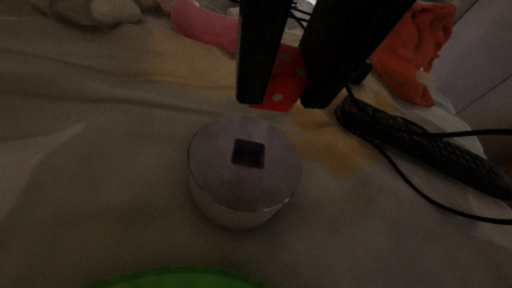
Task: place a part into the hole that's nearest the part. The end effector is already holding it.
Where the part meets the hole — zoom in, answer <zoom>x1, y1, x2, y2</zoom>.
<zoom>170, 0, 360, 190</zoom>
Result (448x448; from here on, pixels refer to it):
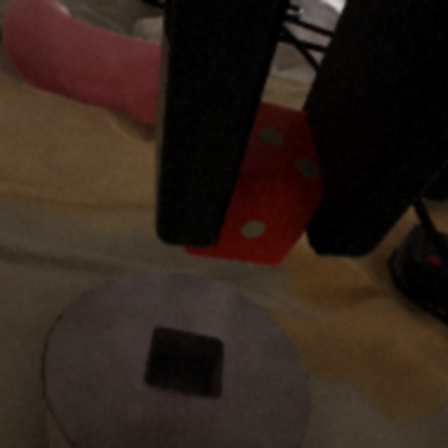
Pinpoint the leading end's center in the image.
(228, 223)
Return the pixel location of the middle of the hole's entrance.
(186, 360)
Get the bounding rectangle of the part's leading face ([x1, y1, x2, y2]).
[178, 178, 279, 270]
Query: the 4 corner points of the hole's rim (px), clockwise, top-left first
(154, 324), (223, 339), (222, 399), (142, 385)
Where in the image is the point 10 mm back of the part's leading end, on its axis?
(253, 172)
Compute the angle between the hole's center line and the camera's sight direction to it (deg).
38 degrees
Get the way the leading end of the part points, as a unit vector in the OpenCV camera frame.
[-0.28, 0.42, 0.86]
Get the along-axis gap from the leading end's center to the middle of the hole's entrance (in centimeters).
3.34 cm
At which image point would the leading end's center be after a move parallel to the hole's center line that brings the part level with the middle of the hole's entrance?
(183, 352)
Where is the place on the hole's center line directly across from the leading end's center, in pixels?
(232, 232)
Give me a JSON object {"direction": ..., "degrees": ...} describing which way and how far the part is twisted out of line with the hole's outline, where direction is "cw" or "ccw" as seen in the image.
{"direction": "ccw", "degrees": 10}
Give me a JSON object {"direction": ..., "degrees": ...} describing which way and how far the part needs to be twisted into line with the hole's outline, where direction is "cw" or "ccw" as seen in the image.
{"direction": "cw", "degrees": 10}
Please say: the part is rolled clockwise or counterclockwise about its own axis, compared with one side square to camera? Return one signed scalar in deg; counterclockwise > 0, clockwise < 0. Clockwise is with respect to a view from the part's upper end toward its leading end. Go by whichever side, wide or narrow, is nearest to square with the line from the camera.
25
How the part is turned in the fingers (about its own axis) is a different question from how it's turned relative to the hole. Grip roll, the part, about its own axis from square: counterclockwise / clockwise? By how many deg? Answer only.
0 degrees
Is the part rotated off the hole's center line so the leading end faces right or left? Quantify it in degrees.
Left, 6 degrees
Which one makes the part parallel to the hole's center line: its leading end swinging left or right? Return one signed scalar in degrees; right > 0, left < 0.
6
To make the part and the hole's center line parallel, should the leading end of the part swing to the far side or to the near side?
Near side
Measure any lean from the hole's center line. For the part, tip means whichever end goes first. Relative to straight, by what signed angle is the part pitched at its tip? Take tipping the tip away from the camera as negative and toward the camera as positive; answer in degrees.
-13°
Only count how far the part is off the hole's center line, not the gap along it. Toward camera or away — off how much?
1.8 mm away from the camera.
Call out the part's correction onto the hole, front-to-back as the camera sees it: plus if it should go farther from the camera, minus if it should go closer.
-1.8 mm
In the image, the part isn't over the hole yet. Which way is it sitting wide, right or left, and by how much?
Left, 1.1 mm
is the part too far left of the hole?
yes
